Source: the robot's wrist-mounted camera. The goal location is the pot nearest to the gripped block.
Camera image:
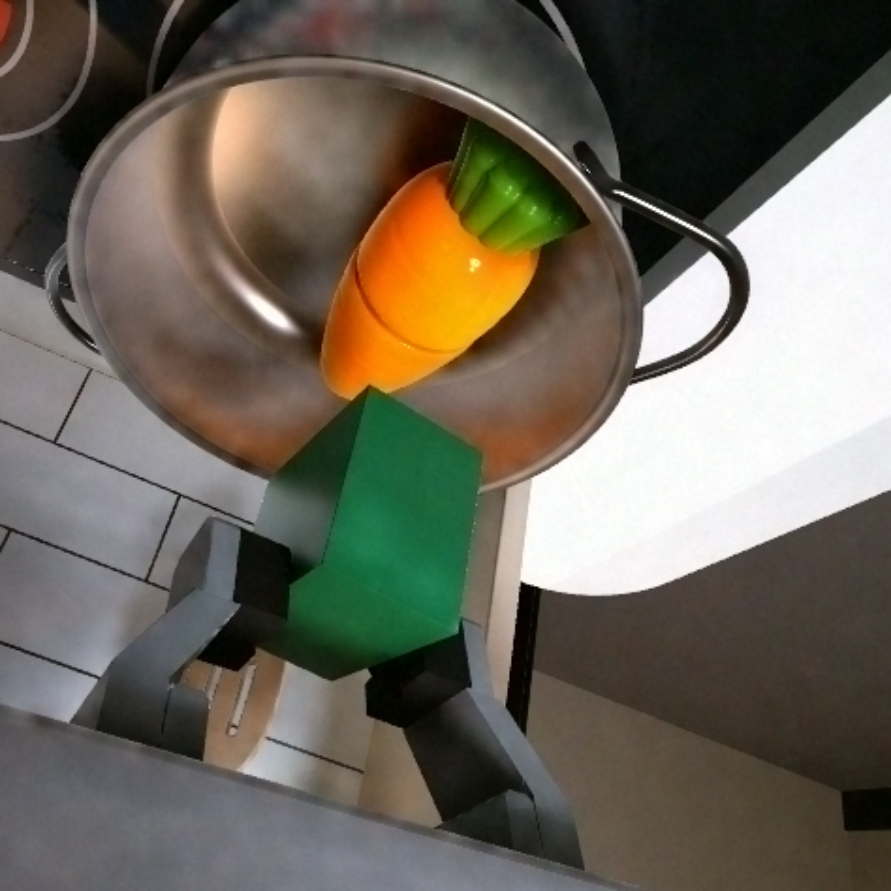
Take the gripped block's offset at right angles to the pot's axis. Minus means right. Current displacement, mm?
-13 mm

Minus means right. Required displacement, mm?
13 mm

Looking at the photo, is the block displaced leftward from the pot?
No

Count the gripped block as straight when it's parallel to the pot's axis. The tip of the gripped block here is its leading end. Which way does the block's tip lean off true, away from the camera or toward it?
Away

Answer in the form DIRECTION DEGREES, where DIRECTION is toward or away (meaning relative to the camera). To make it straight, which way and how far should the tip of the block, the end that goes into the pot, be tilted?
toward 3
